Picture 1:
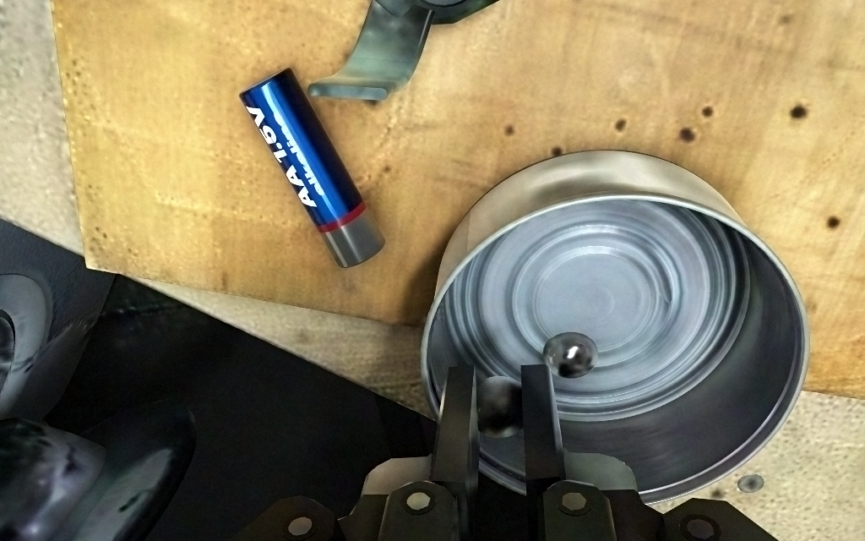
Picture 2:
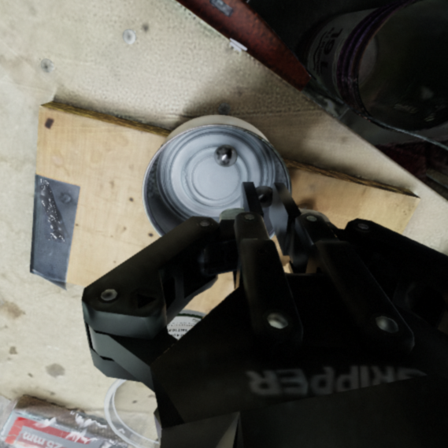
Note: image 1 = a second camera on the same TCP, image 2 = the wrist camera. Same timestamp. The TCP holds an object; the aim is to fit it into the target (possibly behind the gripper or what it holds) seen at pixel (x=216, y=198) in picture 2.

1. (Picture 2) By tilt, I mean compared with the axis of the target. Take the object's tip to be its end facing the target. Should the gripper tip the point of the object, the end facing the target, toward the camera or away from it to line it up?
Away from it
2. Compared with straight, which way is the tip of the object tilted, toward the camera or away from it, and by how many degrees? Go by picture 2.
Toward the camera, 11°
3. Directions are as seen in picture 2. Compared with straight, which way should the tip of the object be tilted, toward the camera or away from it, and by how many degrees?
Away from the camera, 11°
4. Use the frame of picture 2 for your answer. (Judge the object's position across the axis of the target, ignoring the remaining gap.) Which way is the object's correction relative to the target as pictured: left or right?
Left
